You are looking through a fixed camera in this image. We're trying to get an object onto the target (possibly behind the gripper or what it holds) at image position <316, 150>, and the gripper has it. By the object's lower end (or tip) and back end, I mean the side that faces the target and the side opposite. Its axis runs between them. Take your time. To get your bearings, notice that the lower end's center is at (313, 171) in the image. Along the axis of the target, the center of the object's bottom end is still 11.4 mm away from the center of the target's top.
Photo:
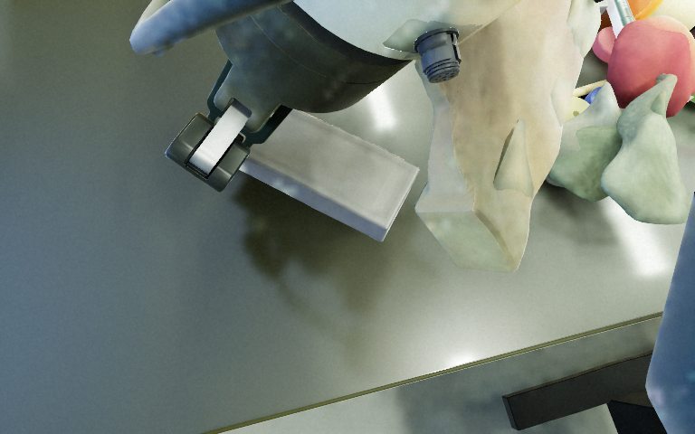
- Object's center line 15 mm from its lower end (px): (312, 160)
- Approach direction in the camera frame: [-0.09, 0.31, 0.95]
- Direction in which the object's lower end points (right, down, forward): [-0.05, 0.37, 0.93]
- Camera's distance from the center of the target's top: 29.3 cm
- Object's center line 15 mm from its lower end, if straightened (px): (313, 162)
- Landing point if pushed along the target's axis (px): (313, 178)
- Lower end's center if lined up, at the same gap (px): (316, 143)

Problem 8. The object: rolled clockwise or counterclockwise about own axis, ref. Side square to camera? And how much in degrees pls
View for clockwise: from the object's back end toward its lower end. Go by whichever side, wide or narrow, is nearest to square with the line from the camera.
33.3° clockwise

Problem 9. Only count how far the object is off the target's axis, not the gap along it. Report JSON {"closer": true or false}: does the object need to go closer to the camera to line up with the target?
{"closer": false}

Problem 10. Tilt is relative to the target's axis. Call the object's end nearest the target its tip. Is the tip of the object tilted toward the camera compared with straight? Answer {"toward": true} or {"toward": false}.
{"toward": true}

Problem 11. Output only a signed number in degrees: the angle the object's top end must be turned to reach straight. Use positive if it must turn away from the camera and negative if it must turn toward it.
-3.9

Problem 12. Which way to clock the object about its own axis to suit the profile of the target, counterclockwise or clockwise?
Counterclockwise
